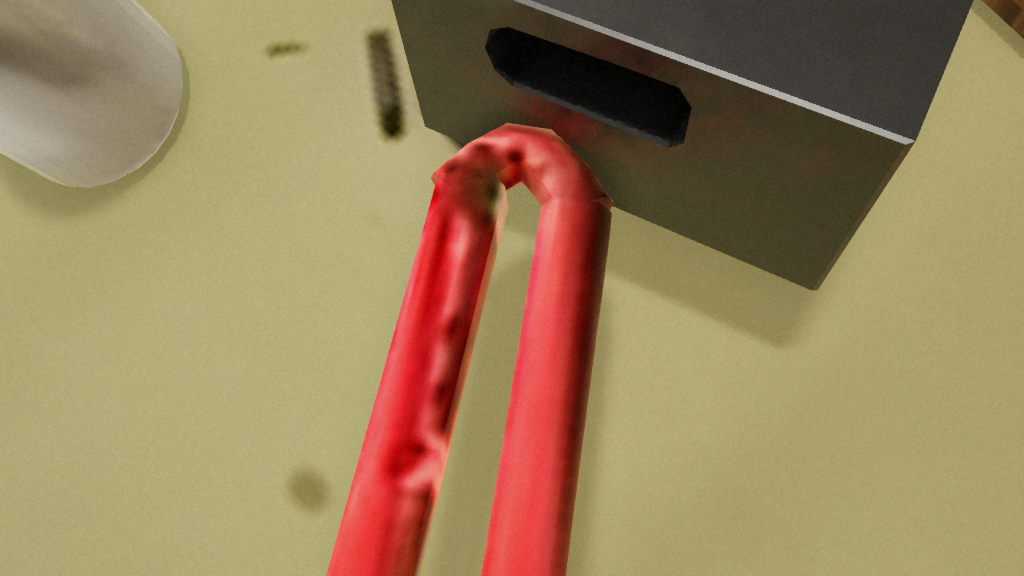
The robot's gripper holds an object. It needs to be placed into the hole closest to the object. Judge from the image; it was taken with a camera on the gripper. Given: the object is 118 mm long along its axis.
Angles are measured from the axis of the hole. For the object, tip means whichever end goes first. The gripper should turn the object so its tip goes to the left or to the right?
So the tip goes to the right.
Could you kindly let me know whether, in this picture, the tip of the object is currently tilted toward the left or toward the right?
The tip is tilted toward the left.
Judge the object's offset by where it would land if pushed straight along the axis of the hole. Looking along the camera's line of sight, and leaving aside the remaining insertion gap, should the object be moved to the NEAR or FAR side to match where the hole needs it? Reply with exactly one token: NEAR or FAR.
NEAR
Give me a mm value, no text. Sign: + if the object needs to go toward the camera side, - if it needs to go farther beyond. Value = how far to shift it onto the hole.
12.6
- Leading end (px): [531, 130]
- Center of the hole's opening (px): [582, 84]
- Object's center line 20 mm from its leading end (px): [500, 280]
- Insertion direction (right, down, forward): [0.47, -0.81, 0.34]
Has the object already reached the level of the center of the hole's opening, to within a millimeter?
Yes
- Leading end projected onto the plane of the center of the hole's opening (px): [535, 124]
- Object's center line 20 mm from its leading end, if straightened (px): [449, 262]
